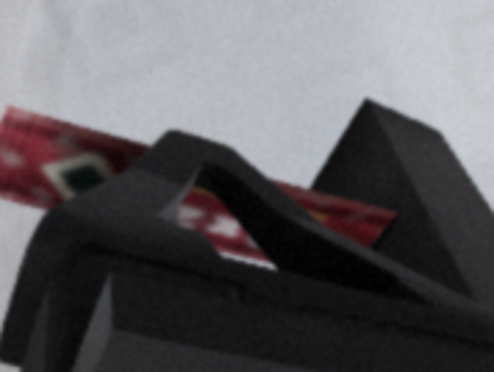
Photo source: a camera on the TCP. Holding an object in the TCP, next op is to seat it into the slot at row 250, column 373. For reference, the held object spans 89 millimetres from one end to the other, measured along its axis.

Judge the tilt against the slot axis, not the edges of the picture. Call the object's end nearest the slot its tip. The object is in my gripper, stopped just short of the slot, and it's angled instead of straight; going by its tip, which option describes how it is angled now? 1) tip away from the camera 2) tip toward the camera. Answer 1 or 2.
1

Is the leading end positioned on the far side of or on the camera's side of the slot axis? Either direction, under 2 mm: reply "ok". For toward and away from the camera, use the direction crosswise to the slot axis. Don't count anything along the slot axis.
camera's side

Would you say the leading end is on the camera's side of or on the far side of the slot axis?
camera's side

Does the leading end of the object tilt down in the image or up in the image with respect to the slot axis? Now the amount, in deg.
5° up

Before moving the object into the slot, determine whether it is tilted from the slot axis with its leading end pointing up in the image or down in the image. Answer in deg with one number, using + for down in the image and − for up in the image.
-5
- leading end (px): (368,247)
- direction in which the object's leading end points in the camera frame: [0.84, 0.25, 0.49]
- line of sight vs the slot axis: 60°
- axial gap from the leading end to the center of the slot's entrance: 8 mm
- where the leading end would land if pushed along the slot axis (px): (395,256)
